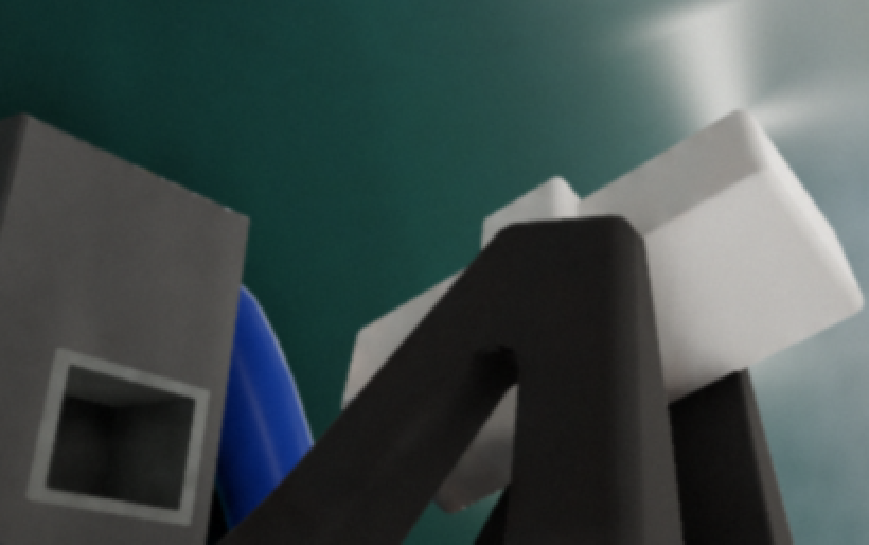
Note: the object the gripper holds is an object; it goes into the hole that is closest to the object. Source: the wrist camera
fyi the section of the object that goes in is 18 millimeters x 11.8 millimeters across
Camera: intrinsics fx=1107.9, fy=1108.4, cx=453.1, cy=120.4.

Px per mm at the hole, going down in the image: 8.9
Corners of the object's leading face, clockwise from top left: (352, 332), (453, 438), (445, 519), (335, 408)
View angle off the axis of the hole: 40°
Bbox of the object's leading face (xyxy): [335, 332, 453, 519]
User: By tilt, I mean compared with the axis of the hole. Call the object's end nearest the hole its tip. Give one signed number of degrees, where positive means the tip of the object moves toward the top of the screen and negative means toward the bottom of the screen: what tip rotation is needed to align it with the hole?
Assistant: 20
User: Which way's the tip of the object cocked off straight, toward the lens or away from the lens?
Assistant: Toward
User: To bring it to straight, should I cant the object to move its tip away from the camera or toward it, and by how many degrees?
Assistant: Tip away from the camera, 5°
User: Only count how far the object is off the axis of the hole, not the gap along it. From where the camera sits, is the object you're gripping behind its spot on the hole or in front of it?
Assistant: Behind
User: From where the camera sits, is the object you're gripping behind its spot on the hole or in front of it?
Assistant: Behind
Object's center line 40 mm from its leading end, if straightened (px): (767, 394)
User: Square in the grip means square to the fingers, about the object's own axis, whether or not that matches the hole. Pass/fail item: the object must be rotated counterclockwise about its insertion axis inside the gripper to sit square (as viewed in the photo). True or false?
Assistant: True
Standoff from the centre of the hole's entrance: 34.1 mm
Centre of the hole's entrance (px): (126, 439)
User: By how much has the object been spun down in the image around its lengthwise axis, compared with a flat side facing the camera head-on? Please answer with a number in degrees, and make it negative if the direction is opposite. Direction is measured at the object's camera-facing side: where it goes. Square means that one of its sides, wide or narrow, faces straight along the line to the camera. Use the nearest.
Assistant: 33
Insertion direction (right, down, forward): [-0.83, 0.21, 0.52]
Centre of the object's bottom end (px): (398, 424)
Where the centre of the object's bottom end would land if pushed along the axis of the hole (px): (173, 442)
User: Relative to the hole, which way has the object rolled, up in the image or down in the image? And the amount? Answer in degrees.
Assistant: Up, 31°
